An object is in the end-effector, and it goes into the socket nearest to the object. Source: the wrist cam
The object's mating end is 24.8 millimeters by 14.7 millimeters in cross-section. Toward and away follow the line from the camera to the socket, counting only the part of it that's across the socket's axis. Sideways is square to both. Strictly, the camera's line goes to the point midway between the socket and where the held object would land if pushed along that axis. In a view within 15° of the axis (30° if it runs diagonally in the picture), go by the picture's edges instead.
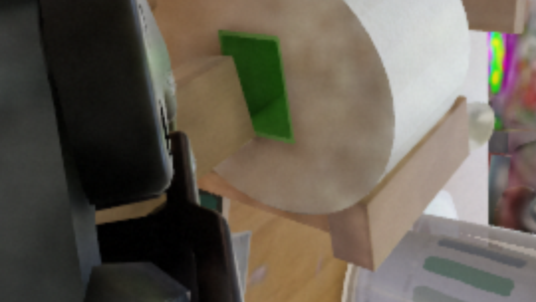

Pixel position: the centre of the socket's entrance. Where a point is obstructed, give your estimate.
(255, 86)
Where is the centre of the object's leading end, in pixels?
(225, 95)
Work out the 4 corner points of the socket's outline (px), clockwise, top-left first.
(220, 34), (276, 40), (291, 139), (237, 126)
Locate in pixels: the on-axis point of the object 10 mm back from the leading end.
(203, 110)
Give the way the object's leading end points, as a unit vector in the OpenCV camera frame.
[0.68, -0.35, 0.64]
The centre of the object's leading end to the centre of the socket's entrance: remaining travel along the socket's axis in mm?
4 mm
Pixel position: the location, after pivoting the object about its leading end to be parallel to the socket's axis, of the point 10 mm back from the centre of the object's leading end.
(203, 110)
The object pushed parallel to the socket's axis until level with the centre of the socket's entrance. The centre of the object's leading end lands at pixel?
(234, 90)
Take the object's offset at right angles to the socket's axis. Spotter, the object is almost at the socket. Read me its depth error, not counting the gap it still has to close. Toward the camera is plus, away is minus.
-8 mm
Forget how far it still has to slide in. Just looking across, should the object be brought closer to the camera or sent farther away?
closer
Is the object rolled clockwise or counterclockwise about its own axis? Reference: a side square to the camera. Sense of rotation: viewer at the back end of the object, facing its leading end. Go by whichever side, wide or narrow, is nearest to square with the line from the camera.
Clockwise
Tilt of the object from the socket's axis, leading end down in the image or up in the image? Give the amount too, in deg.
0°
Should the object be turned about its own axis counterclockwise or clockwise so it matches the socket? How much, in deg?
8° clockwise
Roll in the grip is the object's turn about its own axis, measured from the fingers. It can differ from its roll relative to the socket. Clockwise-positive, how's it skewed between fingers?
-8°
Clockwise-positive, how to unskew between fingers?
+8°
